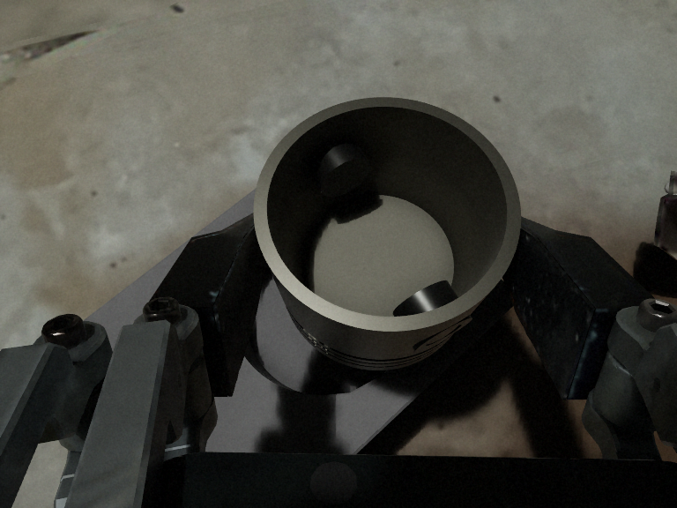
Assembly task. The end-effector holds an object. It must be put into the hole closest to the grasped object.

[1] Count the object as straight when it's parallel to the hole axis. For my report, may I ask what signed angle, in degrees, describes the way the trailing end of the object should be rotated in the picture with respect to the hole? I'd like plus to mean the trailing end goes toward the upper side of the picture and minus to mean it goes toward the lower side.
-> -5°
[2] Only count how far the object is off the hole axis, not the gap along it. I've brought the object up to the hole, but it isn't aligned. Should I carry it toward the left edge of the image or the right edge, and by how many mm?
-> The left edge, 18.1 mm
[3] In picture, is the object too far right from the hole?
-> Yes
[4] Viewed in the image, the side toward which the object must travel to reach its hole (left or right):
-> Left
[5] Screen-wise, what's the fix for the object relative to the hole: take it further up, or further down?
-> Take it further down on the screen.
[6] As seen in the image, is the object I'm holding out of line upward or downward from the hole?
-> upward
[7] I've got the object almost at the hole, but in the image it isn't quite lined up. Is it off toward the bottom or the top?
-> top
